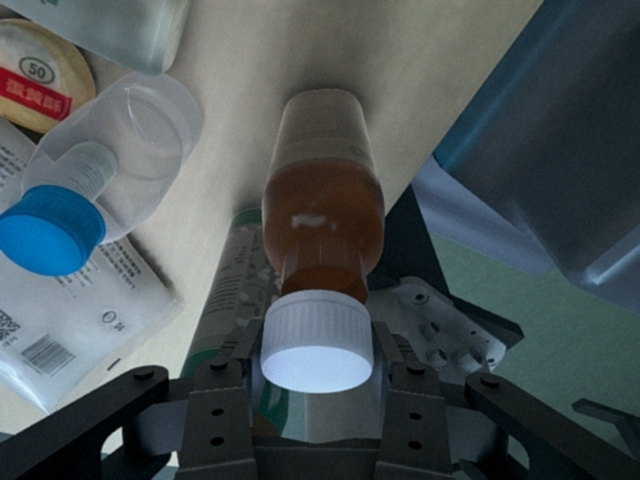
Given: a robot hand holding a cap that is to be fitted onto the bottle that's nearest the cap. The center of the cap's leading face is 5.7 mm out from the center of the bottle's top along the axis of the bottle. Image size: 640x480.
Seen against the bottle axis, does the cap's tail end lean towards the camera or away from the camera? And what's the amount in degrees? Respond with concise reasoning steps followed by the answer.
Leading end at [317, 317]
20 mm back along its center line: [316, 369]
If it were straight, that would be at [317, 364]
The difference has a component of 6.2 px away from the camera
At about 1.77 px/mm, that's 6.2 / 1.77 = 3.5 mm
Its tail end leans asin(3.5 / 20) = 10° that way, so its leading end points towards the camera
Final answer: Away, 10°
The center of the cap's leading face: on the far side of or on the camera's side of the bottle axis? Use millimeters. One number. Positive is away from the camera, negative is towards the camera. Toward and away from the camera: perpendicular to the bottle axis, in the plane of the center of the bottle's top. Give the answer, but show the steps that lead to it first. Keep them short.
Leading end at [317, 317], bottle at [323, 296]
Gap along the axis ≈ 5.7 mm
Pushed straight on, it lands at [317, 306]
Its miss has a component of 10.0 px away from the camera
Scale that way ≈ 1.83 px/mm
Offset = 10.0 / 1.83 = 5.5 mm
Final answer: 5.5
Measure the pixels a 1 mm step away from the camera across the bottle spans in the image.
1.9
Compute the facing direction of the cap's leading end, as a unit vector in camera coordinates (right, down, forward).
[0.01, -0.74, 0.67]
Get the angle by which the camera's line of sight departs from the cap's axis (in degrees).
59°
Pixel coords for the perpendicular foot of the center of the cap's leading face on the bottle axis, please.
[323, 307]
